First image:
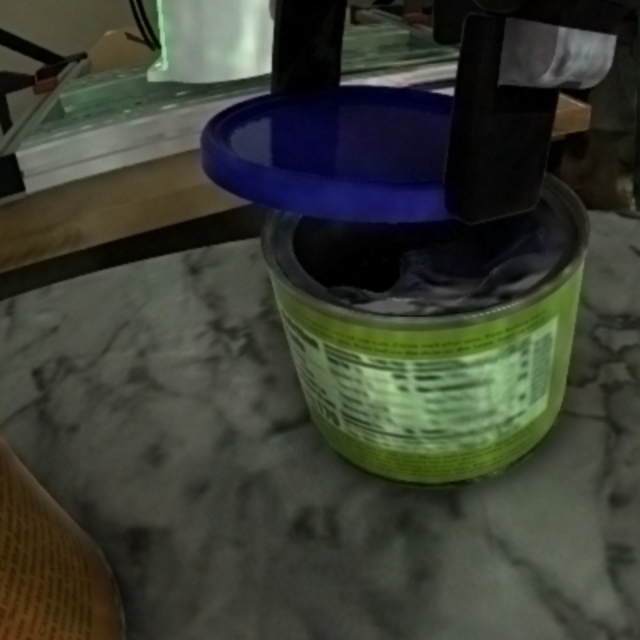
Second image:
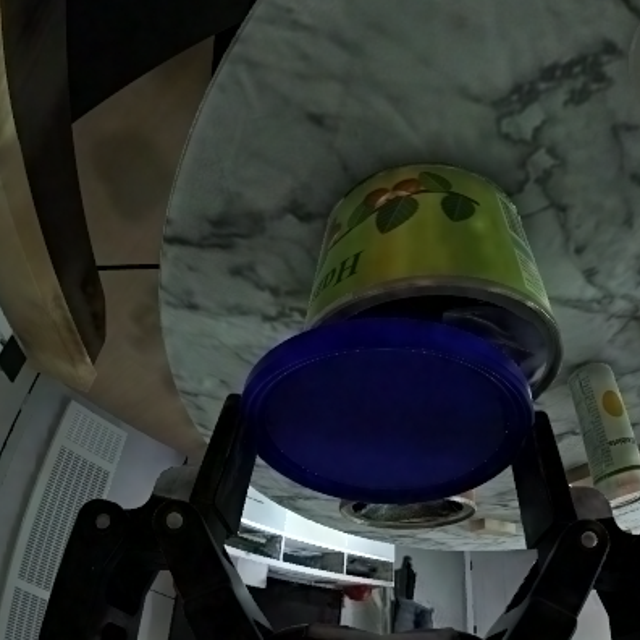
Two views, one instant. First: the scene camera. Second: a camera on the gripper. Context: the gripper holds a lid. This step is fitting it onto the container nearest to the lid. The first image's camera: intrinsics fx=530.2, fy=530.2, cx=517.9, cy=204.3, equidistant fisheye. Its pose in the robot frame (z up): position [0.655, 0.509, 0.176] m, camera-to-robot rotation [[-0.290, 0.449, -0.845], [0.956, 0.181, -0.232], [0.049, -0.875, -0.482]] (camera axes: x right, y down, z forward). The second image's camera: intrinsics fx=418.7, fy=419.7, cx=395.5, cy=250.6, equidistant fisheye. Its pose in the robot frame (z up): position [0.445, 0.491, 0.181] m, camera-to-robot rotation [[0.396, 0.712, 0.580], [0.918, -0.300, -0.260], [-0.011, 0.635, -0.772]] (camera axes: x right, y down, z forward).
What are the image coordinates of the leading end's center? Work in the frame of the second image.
(386, 425)
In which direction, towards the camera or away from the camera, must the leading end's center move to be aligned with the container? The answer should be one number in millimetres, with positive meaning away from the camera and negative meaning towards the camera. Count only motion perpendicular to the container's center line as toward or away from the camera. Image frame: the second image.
-4.1
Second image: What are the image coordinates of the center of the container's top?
(431, 379)
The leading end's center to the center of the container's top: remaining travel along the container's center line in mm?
13.8 mm
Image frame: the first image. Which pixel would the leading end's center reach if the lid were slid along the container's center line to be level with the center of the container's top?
(378, 198)
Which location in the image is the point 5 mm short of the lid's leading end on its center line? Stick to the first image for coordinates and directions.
(375, 131)
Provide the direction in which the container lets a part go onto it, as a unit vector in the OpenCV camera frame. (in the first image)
[-0.05, 0.87, 0.48]
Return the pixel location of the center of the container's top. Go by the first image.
(424, 210)
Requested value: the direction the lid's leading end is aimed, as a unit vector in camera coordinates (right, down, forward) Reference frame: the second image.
[0.01, -0.52, 0.85]
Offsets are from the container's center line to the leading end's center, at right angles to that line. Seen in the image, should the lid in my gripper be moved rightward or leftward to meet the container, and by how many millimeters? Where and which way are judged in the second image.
Rightward, 13.9 mm
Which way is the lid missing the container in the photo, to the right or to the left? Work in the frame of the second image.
It's missing it to the left.
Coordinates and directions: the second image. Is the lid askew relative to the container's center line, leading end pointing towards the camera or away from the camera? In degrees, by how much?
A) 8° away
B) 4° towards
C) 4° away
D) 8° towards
A
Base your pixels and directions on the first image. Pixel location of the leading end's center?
(374, 149)
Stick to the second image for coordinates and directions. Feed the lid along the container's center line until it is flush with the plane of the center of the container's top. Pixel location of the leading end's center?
(387, 387)
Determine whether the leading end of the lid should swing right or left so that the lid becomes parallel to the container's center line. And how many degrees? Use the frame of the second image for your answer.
1° right
